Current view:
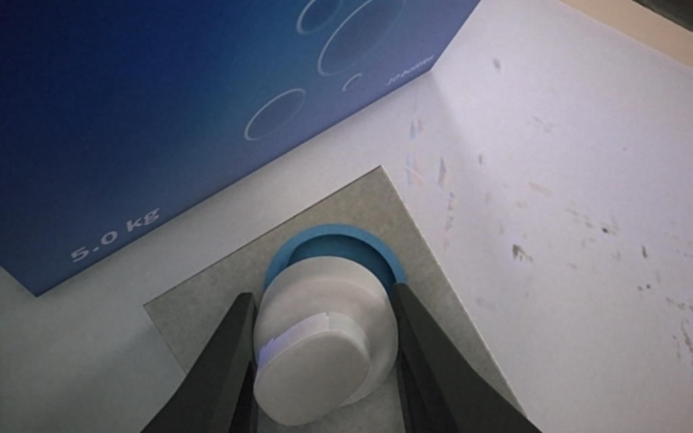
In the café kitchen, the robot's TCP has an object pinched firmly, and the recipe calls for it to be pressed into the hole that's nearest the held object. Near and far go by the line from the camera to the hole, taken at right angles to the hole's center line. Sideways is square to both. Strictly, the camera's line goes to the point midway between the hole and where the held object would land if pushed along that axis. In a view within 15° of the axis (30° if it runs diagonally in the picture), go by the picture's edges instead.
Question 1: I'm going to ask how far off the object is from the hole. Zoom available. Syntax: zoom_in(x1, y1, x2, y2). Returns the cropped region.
zoom_in(210, 180, 460, 430)
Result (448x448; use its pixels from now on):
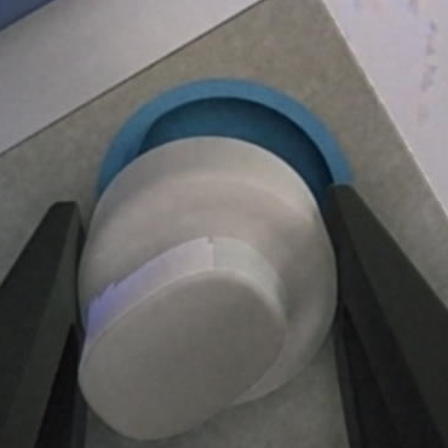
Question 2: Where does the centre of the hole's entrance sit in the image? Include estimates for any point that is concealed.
(224, 208)
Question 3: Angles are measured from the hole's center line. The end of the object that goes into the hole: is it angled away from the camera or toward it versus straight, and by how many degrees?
Toward the camera, 4°
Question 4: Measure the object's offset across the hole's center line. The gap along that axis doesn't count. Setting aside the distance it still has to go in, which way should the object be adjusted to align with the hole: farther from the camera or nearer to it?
Nearer
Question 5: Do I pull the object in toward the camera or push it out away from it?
Pull it in toward the camera, 2.1 mm.
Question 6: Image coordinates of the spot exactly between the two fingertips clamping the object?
(205, 221)
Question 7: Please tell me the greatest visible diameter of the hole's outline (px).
226
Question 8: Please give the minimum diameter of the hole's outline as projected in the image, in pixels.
217
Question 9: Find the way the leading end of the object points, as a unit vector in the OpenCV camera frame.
[-0.06, -0.24, 0.97]
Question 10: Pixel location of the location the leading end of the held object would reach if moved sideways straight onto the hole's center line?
(213, 233)
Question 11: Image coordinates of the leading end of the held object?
(207, 246)
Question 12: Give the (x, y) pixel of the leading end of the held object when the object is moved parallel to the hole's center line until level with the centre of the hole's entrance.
(218, 219)
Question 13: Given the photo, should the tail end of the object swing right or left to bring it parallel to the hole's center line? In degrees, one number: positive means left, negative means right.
+11
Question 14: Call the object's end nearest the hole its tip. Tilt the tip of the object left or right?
Right
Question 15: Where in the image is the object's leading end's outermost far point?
(165, 344)
